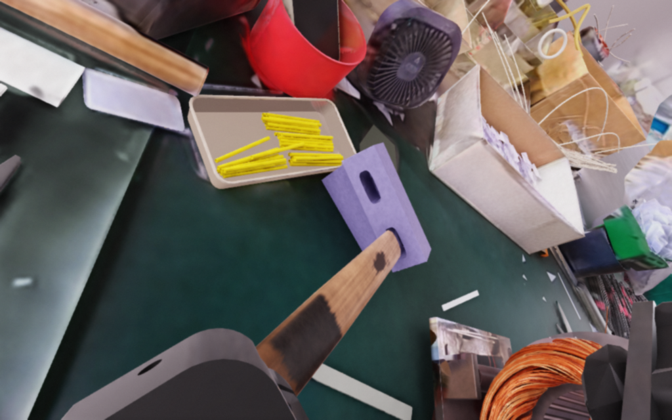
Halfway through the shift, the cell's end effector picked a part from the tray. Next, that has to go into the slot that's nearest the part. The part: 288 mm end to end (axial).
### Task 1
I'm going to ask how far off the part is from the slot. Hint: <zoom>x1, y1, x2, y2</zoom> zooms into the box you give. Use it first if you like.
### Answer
<zoom>320, 190, 440, 310</zoom>
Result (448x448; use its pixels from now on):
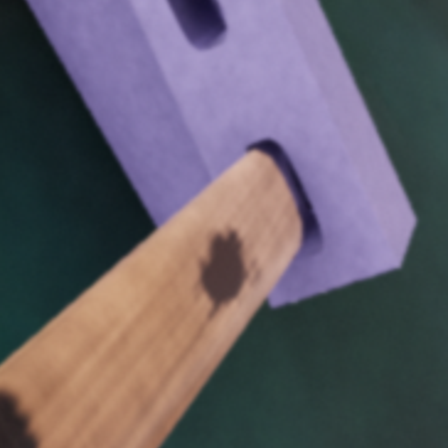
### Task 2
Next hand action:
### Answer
Swing the part's back end 8° right and 5° up in the image, pivoting on its leading end. Shift the part 2.0 mm left and 6.0 mm down in the image. Then slide it straight in.
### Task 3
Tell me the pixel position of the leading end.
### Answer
[284, 188]
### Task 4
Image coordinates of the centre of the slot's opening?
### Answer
[283, 199]
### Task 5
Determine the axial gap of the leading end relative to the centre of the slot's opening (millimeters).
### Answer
10.1
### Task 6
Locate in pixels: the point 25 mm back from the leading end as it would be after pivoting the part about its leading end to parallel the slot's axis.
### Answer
[258, 229]
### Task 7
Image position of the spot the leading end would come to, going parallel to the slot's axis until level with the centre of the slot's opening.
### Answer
[294, 173]
